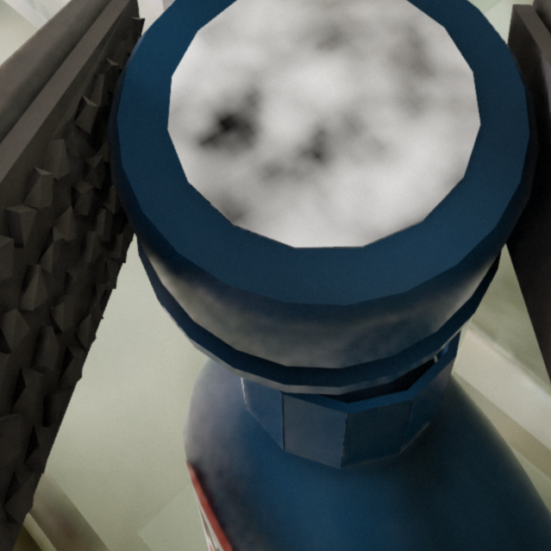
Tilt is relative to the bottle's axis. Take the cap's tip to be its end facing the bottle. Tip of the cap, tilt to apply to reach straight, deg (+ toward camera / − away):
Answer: 15°
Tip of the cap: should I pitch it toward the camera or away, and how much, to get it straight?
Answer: Toward, 15°
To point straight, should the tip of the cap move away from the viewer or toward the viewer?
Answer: toward
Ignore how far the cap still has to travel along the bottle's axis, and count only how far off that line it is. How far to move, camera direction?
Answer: 7.4 mm away from the camera.
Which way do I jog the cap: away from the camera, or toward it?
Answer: away
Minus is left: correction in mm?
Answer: 4.5 mm
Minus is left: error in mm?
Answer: -4.5 mm
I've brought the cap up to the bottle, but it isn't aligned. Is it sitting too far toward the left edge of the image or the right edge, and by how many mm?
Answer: The left edge, 4.5 mm
